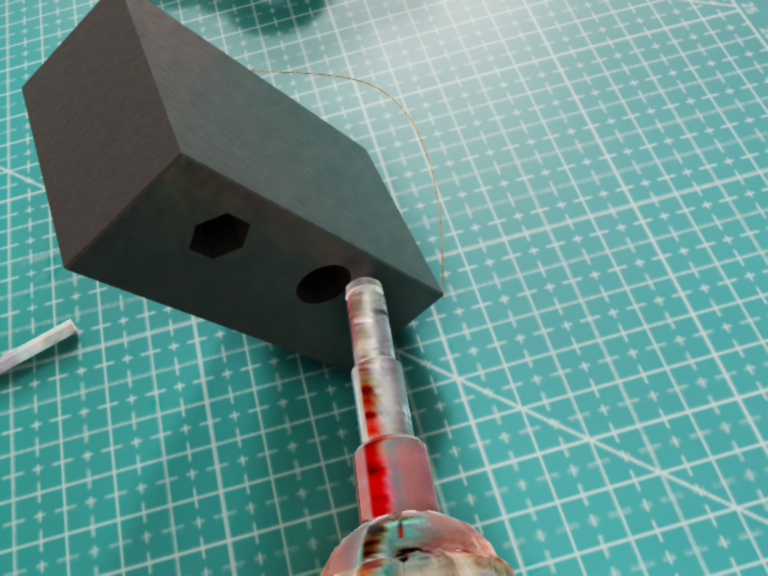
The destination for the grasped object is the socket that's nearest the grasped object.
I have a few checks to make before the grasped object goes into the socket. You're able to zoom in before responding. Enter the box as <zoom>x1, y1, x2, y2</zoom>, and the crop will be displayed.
<zoom>230, 190, 490, 450</zoom>
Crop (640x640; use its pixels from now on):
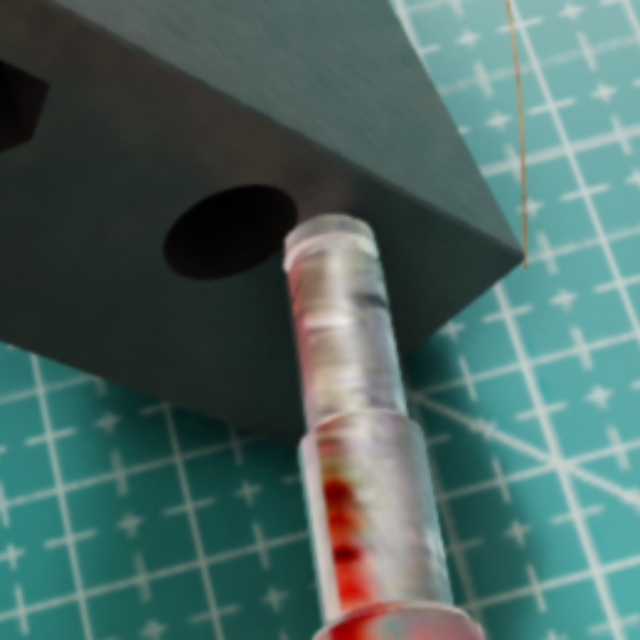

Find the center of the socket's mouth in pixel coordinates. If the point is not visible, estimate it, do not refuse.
(231,233)

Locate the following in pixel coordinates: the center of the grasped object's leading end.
(327,235)

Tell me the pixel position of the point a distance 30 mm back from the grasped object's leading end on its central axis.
(386,609)

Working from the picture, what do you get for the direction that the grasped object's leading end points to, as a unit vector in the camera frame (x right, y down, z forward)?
[-0.14, -0.81, 0.57]

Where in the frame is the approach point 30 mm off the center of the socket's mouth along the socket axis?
(385,581)

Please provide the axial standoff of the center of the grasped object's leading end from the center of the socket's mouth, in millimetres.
1.3 mm

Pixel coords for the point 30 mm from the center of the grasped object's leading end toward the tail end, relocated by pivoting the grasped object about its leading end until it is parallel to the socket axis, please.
(490,578)

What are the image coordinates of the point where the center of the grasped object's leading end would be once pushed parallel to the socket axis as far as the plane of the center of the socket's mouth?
(320,221)

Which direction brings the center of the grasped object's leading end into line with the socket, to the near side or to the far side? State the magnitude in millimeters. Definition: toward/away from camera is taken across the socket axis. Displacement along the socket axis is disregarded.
near side, 3.3 mm

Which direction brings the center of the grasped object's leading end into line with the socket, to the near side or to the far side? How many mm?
near side, 3.3 mm
